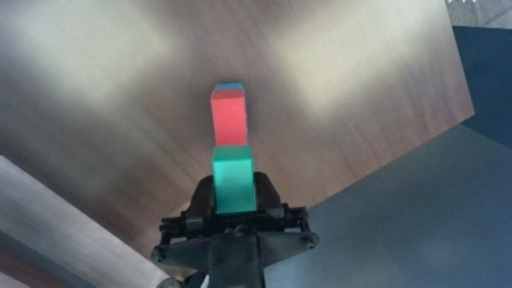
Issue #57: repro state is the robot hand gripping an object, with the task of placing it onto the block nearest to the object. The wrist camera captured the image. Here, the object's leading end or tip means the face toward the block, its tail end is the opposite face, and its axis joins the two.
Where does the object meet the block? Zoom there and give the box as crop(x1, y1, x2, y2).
crop(120, 60, 330, 270)
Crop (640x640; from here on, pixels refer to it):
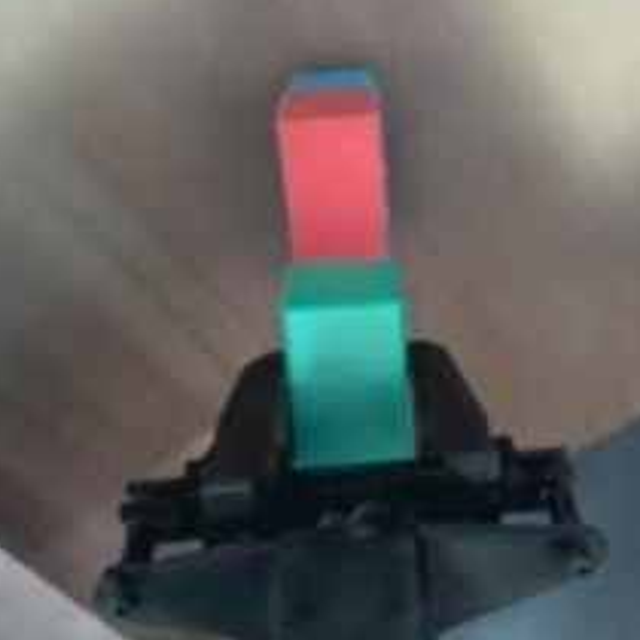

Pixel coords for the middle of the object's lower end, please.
(349, 354)

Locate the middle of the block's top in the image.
(336, 214)

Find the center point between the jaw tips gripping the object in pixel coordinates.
(350, 377)

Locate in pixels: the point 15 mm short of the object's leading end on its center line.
(350, 382)

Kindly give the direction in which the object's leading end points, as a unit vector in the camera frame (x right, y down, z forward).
[-0.08, -0.38, 0.92]

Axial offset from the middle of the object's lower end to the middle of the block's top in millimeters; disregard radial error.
25 mm

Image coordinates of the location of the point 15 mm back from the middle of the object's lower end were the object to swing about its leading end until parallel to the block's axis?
(350, 386)

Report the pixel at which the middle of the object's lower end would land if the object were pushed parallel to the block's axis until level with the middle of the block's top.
(348, 308)

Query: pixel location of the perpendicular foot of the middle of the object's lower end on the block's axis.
(336, 253)

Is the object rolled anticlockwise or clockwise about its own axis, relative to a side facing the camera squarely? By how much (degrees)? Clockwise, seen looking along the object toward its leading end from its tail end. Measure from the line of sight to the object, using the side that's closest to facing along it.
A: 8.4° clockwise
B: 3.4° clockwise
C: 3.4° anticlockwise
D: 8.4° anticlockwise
C

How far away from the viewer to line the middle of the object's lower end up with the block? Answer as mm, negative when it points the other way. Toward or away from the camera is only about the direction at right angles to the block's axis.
-32

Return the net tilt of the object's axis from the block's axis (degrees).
4.7
